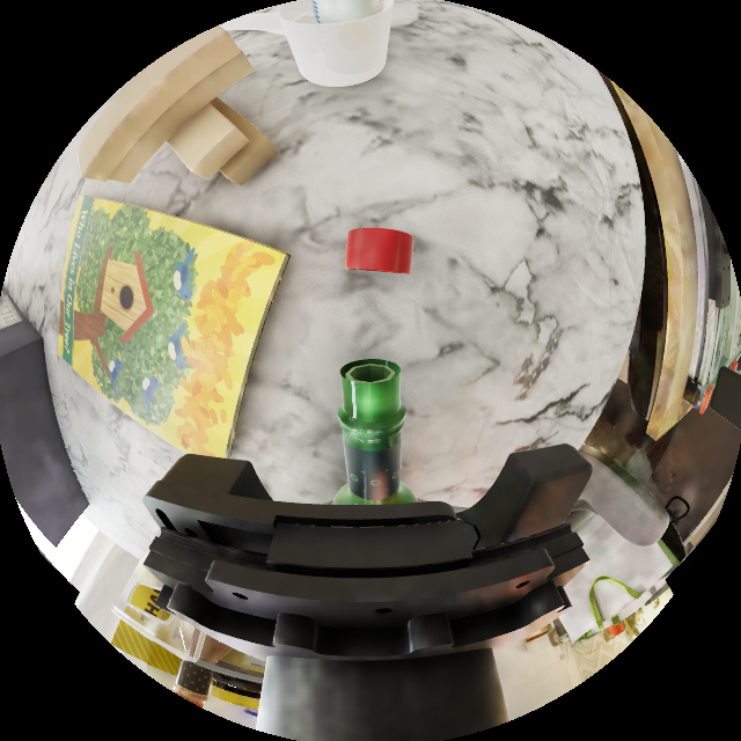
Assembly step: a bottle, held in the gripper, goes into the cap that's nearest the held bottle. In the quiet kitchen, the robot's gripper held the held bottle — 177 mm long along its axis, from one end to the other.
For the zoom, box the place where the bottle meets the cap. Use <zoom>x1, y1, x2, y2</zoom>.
<zoom>190, 230, 500, 540</zoom>
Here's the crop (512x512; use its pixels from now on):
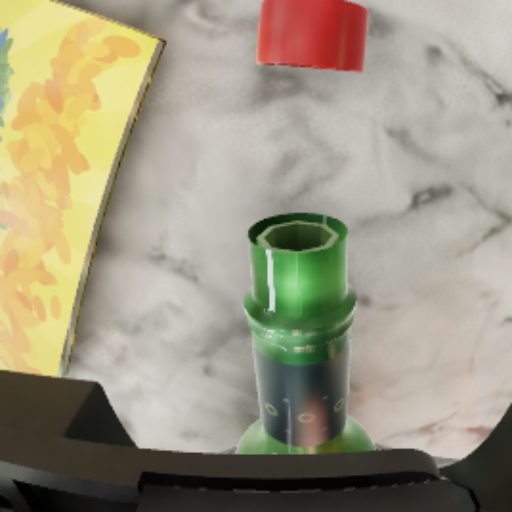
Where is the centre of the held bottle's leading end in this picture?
(297, 230)
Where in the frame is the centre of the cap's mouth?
(309, 66)
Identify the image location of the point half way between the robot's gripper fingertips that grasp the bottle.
(302, 456)
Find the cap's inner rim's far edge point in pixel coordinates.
(309, 67)
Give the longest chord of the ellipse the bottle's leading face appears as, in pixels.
100 px
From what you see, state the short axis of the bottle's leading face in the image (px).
40 px
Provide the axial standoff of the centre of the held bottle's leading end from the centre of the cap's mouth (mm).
35.6 mm
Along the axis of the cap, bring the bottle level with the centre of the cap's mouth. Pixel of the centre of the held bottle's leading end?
(311, 66)
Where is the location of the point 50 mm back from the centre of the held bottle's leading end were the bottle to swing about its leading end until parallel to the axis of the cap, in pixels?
(283, 399)
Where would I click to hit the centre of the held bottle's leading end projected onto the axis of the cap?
(297, 221)
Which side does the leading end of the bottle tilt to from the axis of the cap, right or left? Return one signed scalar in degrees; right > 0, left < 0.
-6
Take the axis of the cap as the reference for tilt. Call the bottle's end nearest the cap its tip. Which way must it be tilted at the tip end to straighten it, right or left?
right
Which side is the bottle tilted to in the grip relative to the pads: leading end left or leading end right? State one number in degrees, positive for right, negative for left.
-1
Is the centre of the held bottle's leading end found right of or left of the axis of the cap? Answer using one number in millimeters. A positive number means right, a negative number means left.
+0.3
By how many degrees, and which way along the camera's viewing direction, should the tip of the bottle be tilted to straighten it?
2° away from the camera
